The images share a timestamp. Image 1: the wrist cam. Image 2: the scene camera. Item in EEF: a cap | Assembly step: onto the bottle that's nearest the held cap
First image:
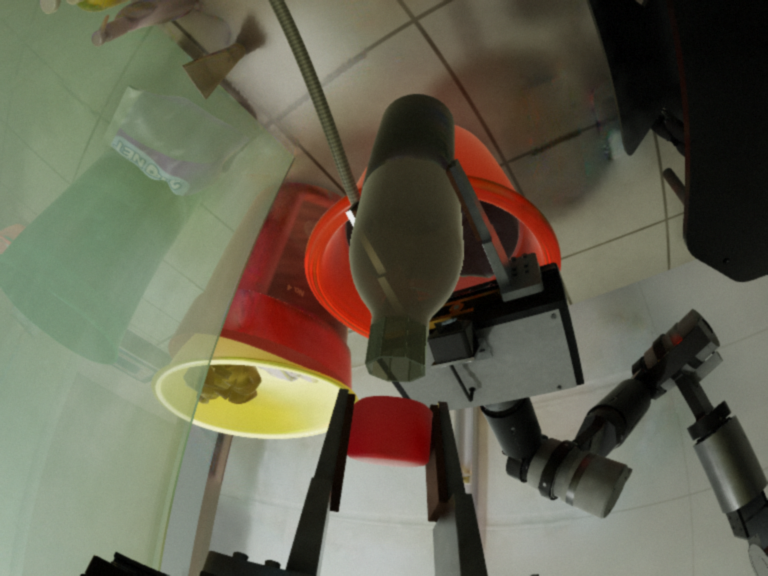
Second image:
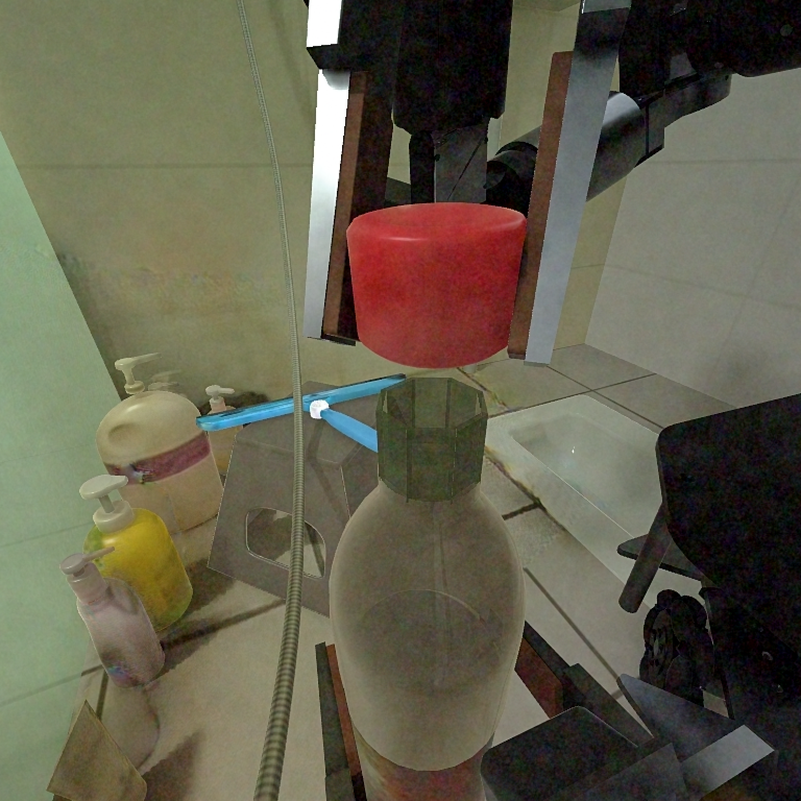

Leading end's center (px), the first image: [393, 406]
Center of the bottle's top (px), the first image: [395, 370]
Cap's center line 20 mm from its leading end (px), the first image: [387, 455]
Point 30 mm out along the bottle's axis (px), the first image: [389, 440]
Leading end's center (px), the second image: [435, 335]
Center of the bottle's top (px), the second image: [431, 400]
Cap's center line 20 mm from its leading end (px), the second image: [436, 231]
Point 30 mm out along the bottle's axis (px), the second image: [437, 262]
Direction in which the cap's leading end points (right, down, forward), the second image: [0.04, 0.83, 0.56]
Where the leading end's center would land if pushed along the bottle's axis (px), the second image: [432, 402]
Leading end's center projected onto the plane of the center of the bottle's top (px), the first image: [396, 371]

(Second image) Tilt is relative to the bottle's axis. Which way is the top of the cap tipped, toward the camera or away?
toward

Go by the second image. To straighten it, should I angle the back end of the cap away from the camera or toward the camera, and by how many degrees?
Away from the camera, 5 degrees

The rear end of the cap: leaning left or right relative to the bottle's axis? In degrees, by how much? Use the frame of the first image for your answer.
Left, 1°
